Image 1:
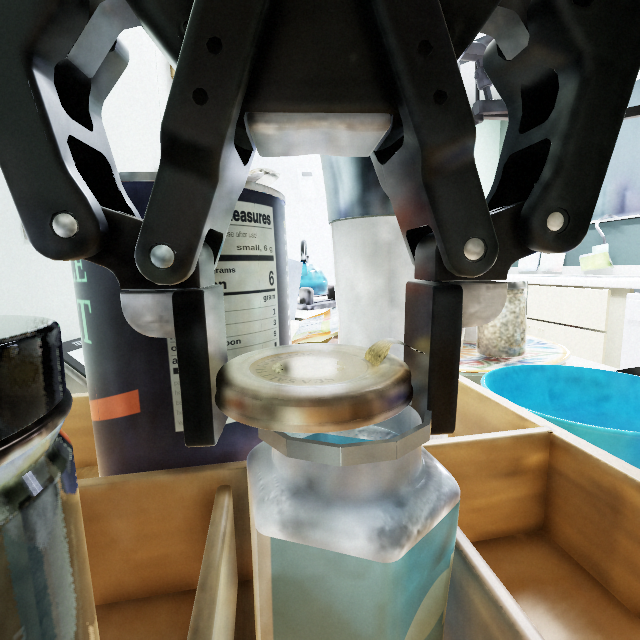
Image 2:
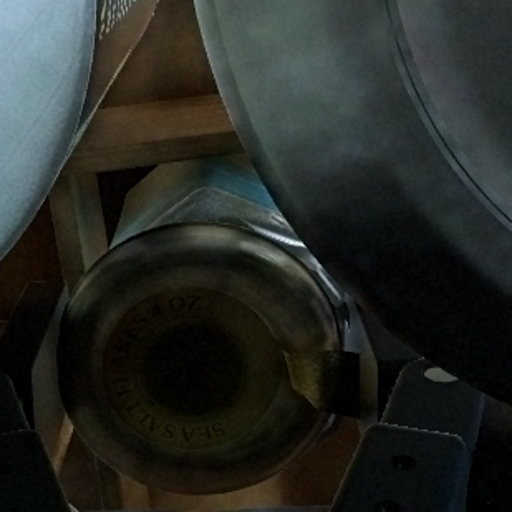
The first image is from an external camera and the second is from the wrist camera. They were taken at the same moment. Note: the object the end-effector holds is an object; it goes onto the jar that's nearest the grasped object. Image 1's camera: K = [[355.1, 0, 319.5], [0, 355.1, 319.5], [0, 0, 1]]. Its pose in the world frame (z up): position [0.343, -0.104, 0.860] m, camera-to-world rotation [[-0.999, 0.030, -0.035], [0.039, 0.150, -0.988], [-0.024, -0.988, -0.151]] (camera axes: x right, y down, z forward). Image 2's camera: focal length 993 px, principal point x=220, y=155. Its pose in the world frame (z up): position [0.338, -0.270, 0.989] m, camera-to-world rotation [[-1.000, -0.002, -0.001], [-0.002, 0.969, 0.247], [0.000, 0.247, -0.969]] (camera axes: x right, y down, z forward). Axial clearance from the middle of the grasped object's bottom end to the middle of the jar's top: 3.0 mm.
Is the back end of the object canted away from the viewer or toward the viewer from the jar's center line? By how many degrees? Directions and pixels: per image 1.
0°
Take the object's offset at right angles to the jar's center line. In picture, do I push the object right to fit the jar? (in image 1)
Yes
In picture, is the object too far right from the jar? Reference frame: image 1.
No
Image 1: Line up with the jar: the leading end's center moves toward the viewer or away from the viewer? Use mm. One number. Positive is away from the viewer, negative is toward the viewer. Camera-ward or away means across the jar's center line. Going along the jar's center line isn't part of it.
-3
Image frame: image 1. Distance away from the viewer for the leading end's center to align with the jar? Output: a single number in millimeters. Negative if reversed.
-3
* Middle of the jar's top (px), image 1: x=343, y=403
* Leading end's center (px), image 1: x=314, y=388
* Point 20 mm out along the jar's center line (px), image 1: x=342, y=326
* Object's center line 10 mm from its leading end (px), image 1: x=313, y=351
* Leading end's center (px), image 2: x=199, y=354
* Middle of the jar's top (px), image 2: x=240, y=364
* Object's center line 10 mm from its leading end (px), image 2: x=198, y=381
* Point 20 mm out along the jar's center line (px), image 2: x=242, y=420
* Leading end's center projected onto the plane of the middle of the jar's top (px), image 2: x=199, y=347
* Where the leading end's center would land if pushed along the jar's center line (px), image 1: x=314, y=399
